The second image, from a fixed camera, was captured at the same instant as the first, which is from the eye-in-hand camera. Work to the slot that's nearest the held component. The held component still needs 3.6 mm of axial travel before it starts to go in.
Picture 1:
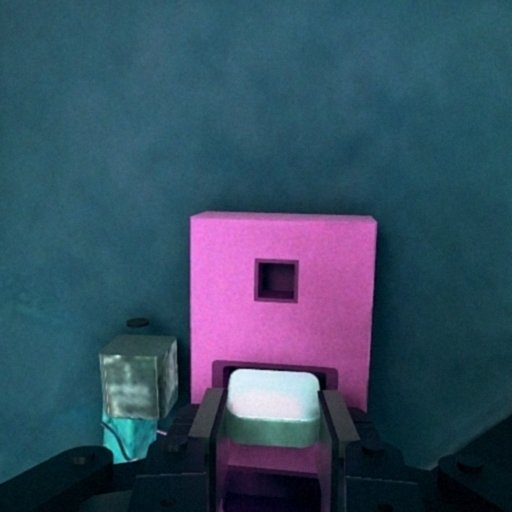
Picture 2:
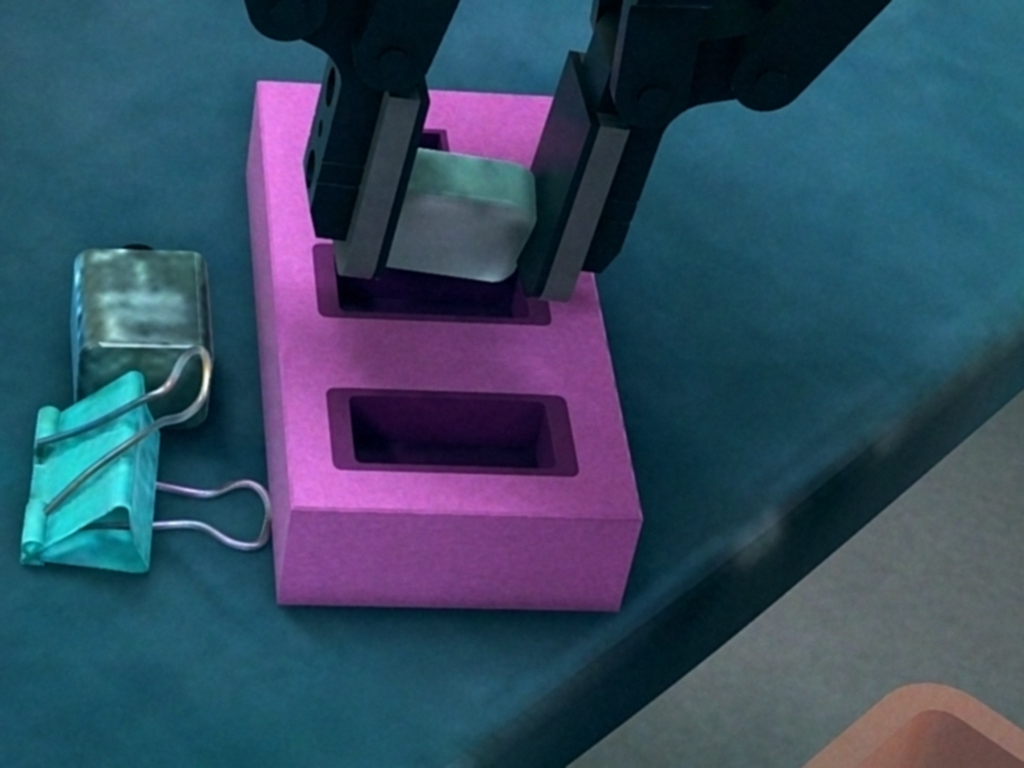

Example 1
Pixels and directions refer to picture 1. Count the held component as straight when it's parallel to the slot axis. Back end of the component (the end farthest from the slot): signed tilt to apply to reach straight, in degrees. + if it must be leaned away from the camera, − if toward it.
-11.0°
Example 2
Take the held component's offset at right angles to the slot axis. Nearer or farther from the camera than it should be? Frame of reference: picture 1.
nearer
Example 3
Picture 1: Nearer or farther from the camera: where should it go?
farther
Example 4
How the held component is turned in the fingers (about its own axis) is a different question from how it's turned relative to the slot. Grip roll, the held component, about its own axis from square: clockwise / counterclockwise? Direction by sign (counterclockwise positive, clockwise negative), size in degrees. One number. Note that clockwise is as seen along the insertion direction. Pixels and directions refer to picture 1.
-1.8
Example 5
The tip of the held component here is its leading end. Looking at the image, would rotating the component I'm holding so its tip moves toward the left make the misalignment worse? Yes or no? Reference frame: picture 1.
Yes
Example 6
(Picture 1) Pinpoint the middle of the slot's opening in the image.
(273, 392)
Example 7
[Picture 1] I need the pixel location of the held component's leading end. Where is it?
(273, 383)
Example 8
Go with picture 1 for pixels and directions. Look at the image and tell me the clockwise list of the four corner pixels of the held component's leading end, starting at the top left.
(232, 368), (316, 373), (314, 398), (231, 394)
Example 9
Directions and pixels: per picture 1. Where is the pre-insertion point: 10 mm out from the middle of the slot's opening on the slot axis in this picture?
(270, 406)
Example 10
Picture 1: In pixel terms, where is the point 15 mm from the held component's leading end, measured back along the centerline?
(272, 415)
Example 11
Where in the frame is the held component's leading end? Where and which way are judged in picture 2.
(433, 251)
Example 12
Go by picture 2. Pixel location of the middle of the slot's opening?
(431, 284)
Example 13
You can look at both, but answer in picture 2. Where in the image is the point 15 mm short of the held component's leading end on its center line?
(455, 198)
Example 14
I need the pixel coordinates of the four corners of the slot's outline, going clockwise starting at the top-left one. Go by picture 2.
(333, 250), (520, 258), (530, 318), (339, 310)
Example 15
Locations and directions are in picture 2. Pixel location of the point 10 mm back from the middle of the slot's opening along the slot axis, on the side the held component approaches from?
(439, 239)
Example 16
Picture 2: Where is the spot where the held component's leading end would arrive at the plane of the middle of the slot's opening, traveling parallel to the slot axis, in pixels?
(430, 267)
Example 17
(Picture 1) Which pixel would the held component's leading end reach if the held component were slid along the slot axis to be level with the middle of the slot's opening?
(274, 379)
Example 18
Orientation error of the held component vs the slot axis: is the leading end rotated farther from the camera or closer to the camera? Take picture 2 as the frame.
farther
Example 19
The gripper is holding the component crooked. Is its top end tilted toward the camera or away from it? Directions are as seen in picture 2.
toward
